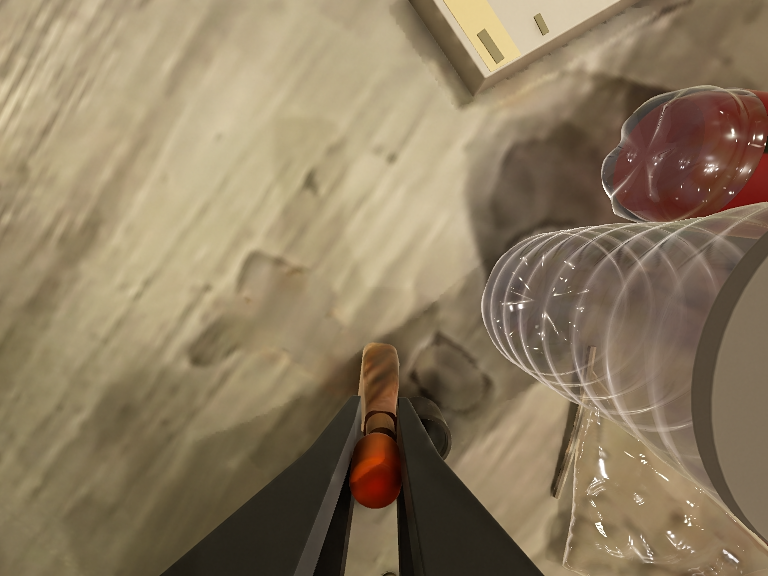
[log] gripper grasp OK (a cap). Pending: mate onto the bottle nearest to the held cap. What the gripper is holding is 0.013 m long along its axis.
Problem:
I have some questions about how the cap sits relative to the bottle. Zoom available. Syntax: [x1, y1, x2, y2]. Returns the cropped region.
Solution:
[310, 400, 430, 520]
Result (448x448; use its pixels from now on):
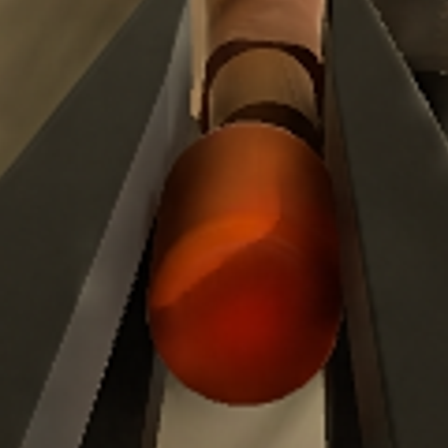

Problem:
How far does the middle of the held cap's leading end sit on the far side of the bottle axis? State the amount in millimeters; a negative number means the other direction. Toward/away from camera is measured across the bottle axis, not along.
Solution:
-3.3

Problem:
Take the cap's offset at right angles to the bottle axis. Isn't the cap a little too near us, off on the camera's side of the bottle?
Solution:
Yes

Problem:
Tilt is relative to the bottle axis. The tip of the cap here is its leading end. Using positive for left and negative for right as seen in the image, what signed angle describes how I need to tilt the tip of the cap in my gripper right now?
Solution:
3°

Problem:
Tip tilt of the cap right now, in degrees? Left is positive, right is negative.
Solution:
-3°

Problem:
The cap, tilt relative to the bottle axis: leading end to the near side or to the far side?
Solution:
Far side
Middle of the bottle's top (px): [266, 157]
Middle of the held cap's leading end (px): [249, 202]
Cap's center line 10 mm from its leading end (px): [245, 286]
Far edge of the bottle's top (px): [269, 212]
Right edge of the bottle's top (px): [323, 152]
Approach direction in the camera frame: [-0.05, -0.08, 1.00]
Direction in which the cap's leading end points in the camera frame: [0.00, -0.02, 1.00]
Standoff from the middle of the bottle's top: 11.5 mm
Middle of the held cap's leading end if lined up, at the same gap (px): [272, 245]
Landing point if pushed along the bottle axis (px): [245, 119]
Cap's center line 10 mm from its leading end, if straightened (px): [253, 295]
